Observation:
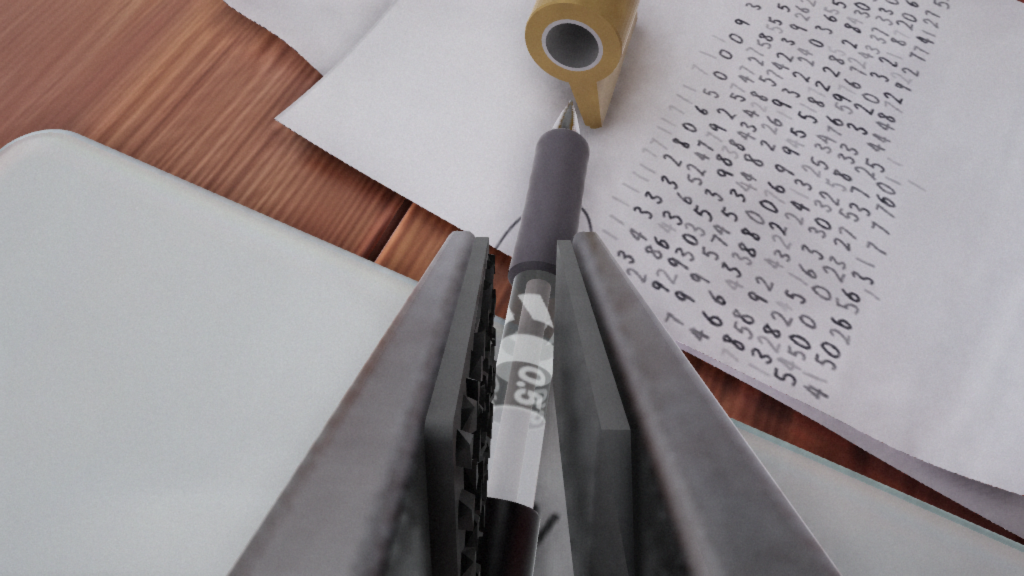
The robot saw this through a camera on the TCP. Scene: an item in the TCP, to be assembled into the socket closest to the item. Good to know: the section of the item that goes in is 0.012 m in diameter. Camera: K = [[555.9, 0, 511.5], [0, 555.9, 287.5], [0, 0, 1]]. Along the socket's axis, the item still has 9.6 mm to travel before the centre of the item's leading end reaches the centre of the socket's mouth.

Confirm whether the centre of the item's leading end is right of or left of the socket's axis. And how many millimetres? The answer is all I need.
right, 4 mm
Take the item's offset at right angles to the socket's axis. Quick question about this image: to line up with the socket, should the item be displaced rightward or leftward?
It should be displaced leftward.
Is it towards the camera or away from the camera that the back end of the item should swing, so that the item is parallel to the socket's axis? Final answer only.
away
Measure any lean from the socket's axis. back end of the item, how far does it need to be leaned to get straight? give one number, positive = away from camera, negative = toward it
+12°
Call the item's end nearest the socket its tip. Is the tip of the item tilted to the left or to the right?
The tip is tilted to the left.
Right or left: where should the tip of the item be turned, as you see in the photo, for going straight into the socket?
right
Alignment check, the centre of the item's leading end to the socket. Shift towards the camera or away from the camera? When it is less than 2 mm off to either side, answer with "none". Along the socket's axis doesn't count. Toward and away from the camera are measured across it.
towards
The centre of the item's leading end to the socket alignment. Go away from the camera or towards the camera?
towards
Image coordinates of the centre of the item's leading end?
[571, 100]
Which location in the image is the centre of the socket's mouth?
[571, 46]
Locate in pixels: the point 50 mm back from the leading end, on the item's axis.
[541, 270]
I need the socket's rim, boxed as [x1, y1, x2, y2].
[545, 23, 598, 68]
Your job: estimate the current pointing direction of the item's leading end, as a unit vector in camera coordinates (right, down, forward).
[0.17, -0.82, 0.55]
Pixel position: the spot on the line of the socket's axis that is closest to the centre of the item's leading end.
[560, 77]
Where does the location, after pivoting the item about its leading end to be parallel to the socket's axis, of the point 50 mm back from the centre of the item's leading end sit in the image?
[503, 286]
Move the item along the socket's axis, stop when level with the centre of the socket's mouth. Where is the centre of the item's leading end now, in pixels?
[582, 70]
